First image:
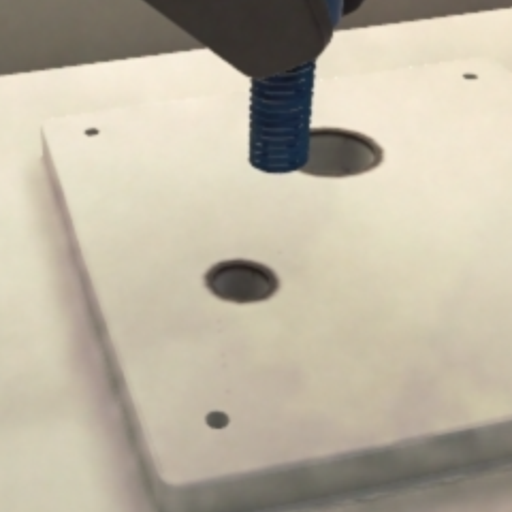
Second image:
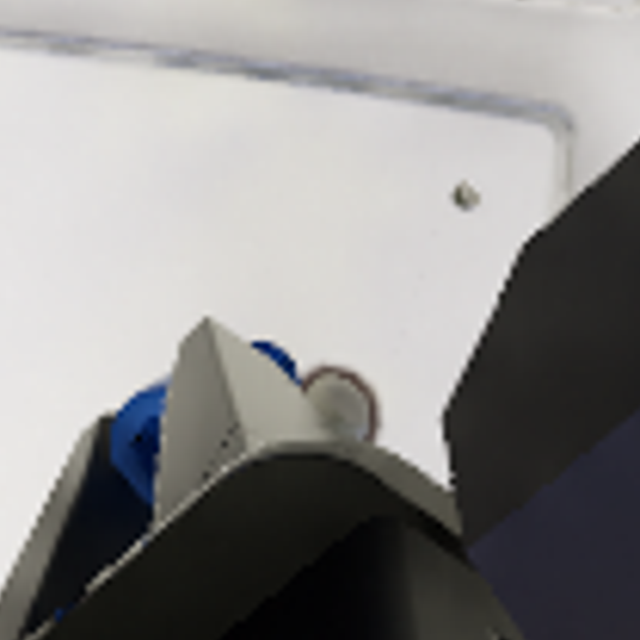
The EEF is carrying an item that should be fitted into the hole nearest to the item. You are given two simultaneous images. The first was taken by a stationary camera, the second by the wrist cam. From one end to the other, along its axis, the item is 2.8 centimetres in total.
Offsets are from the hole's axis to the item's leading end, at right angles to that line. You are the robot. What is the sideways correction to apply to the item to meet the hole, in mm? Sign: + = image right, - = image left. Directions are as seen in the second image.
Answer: -1.1 mm

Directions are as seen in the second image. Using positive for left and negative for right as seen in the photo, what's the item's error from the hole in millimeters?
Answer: -1.1 mm

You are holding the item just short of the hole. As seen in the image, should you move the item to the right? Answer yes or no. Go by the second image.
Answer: No

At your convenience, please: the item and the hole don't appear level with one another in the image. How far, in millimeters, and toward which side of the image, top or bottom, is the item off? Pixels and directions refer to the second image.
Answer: Toward the top, 14.0 mm

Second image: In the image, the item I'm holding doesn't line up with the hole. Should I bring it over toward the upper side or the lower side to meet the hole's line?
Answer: lower
